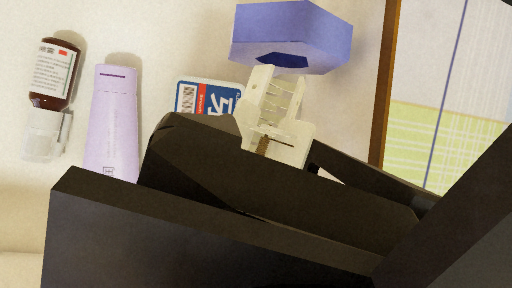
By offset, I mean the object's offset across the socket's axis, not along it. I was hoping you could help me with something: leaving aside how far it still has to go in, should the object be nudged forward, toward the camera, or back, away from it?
back
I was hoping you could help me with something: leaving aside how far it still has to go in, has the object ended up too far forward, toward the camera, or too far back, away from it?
forward
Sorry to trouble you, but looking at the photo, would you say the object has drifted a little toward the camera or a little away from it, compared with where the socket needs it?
toward
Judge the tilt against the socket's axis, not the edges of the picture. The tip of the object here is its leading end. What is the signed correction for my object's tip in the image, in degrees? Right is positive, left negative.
-13°
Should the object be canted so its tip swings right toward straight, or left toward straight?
Left
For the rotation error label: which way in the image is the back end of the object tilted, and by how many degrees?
Left, 13°
